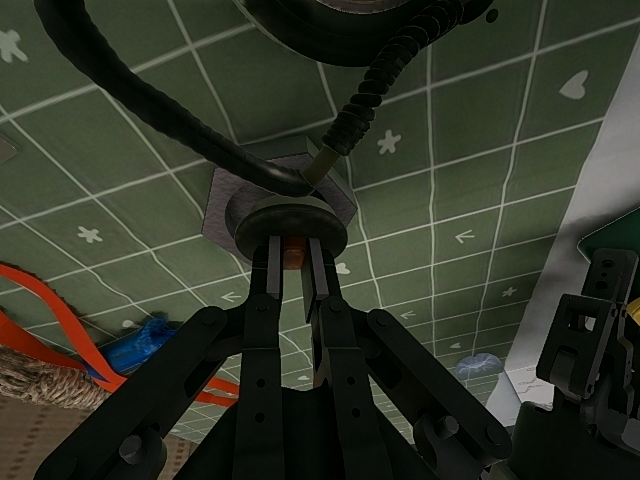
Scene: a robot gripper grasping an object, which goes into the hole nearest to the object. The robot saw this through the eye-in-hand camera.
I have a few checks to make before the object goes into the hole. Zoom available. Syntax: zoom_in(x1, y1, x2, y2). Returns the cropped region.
zoom_in(140, 60, 410, 330)
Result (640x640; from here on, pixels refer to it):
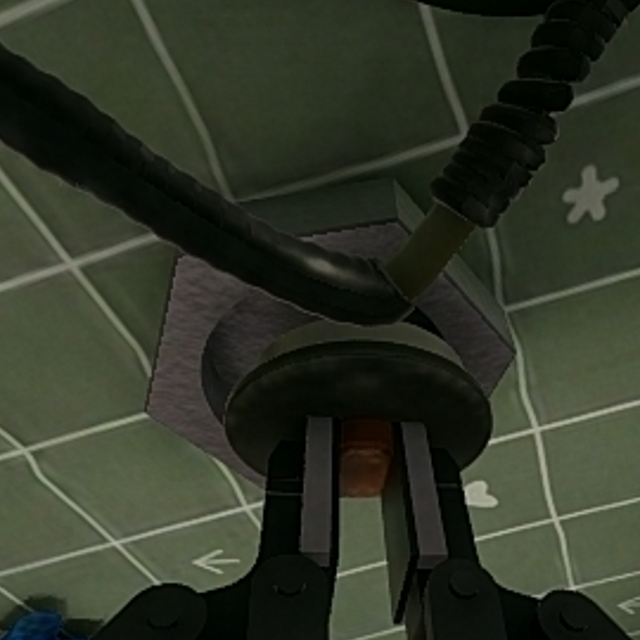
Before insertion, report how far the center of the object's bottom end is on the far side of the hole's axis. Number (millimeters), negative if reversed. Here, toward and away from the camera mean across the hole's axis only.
-4.9
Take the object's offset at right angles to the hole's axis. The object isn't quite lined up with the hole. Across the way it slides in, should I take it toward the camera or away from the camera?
away
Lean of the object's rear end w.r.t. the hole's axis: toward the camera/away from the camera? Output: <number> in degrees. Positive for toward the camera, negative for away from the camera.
-13.0
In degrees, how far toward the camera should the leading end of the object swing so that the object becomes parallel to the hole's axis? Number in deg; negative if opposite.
-13.0
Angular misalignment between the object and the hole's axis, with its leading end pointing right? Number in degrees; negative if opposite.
1.3
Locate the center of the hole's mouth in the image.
(329, 384)
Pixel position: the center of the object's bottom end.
(360, 386)
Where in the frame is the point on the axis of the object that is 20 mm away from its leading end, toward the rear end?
(361, 460)
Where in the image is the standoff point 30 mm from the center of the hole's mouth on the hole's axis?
(328, 475)
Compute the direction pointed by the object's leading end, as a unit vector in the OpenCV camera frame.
[-0.06, -0.84, 0.55]
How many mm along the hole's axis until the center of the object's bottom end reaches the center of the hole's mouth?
6.8 mm
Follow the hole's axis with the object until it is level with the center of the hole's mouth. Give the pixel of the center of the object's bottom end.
(359, 367)
